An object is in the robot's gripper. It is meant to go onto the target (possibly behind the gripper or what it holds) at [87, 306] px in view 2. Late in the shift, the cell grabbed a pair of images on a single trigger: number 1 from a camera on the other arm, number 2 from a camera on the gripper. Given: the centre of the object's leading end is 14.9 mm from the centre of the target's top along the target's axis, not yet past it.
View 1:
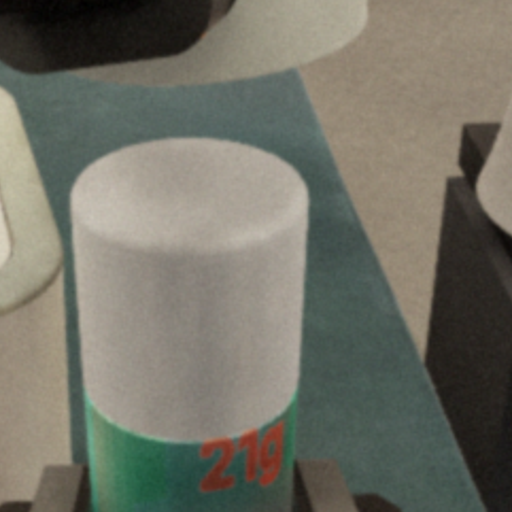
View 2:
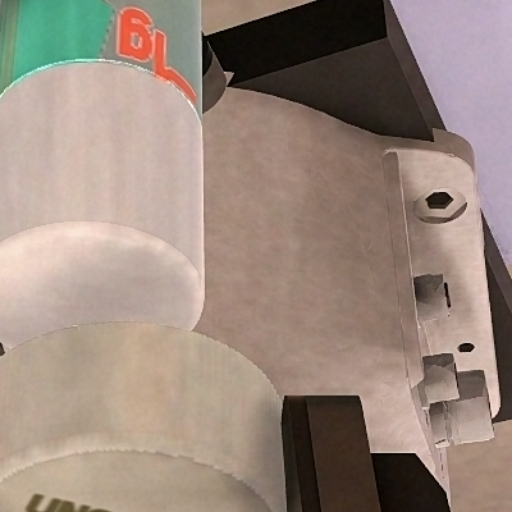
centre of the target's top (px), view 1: (189, 184)
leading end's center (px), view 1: (203, 28)
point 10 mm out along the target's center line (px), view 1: (187, 92)
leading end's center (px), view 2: (124, 428)
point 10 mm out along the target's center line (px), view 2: (82, 385)
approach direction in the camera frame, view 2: [0.01, -0.78, 0.62]
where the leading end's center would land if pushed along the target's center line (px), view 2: (128, 307)
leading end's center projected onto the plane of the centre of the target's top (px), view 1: (204, 167)
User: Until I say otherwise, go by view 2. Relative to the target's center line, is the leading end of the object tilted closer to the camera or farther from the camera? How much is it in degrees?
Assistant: farther, 5°
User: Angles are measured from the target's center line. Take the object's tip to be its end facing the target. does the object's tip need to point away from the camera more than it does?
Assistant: no
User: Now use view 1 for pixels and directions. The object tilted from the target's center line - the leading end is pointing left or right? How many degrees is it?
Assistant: right, 5°
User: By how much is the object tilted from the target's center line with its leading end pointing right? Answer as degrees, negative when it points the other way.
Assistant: 5
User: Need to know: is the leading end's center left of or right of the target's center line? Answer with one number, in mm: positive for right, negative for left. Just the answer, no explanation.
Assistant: 1.6
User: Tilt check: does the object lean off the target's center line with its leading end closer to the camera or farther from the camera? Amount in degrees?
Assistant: closer, 3°
